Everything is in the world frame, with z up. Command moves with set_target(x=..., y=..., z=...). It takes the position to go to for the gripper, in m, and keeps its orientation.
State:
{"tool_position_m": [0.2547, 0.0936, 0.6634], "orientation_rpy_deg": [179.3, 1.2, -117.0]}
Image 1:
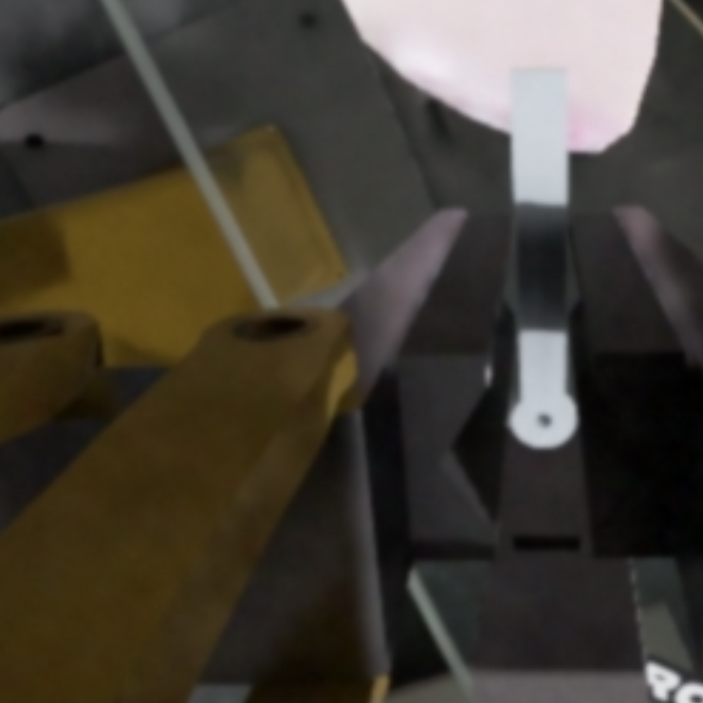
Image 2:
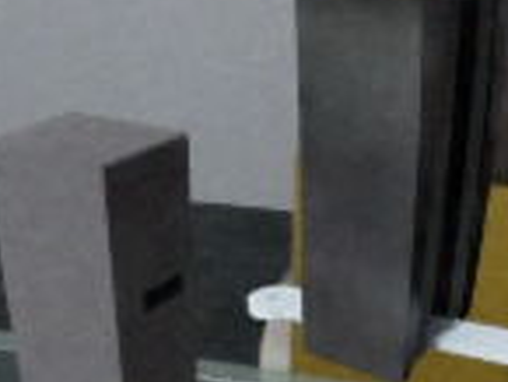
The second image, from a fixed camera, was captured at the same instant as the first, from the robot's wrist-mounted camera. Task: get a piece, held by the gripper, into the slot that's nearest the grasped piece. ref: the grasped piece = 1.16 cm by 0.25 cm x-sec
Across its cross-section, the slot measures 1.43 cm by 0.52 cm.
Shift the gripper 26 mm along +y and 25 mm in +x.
set_target(x=0.2797, y=0.1196, z=0.6634)
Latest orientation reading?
[179.3, 1.2, -117.0]
